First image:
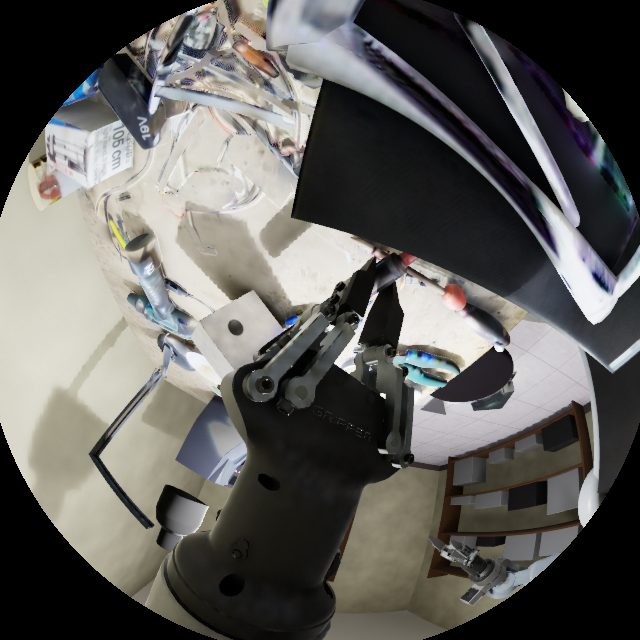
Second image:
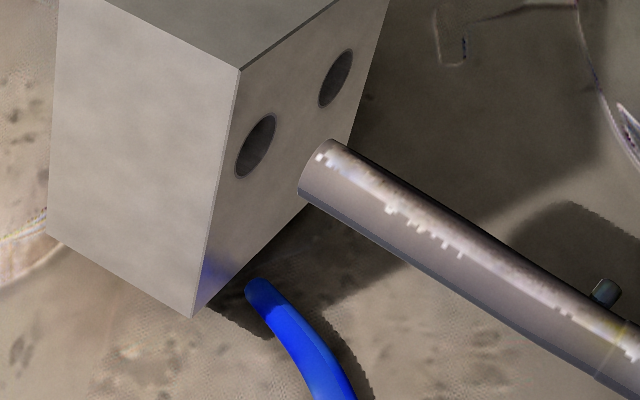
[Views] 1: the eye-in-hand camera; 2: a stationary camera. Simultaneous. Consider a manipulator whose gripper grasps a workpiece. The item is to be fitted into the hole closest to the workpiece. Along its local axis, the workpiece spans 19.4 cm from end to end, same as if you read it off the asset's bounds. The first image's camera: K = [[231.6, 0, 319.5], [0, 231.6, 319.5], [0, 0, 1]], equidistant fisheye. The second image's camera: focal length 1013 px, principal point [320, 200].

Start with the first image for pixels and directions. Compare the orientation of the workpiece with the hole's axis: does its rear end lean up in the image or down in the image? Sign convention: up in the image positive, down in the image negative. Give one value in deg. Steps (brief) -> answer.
Leading end at [265, 356]
50 mm back along its center line: [291, 338]
If it were straight, that would be at [288, 339]
The difference has a component of 2.6 px up in the image
At about 0.99 px/mm, that's 2.6 / 0.99 = 2.6 mm
Its rear end leans asin(2.6 / 50) = 3° that way, so its leading end points down in the image
Answer: 3
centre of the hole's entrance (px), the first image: [260, 359]
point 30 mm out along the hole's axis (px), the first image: [272, 351]
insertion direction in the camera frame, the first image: [-0.61, 0.41, 0.67]
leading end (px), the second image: [313, 166]
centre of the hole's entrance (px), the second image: [256, 146]
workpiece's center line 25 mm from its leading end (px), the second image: [394, 214]
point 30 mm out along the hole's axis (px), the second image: [351, 197]
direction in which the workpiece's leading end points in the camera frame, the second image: [-0.83, -0.51, 0.21]
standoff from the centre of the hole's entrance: 17.3 mm
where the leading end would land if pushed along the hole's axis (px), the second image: [259, 137]
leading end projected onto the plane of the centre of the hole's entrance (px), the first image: [258, 360]

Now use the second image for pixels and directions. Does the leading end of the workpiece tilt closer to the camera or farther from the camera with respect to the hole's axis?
closer
